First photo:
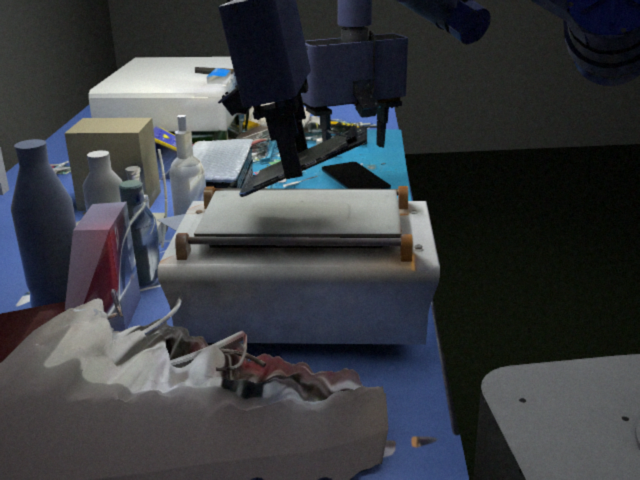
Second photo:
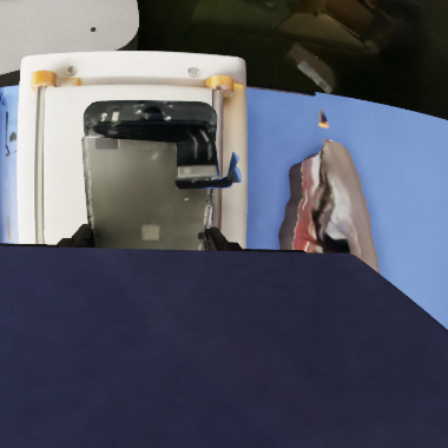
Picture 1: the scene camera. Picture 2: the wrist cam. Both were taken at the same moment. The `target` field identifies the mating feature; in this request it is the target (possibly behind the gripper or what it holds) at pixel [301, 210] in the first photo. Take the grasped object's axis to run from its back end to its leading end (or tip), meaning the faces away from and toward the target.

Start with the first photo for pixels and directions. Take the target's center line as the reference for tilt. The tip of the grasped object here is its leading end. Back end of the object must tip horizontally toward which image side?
Right

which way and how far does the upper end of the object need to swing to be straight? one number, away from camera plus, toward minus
-6°

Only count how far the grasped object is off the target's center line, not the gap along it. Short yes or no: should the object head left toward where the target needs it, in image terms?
Yes

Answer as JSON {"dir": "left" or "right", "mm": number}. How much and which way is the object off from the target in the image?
{"dir": "right", "mm": 5}

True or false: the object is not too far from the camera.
True

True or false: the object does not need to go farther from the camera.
False
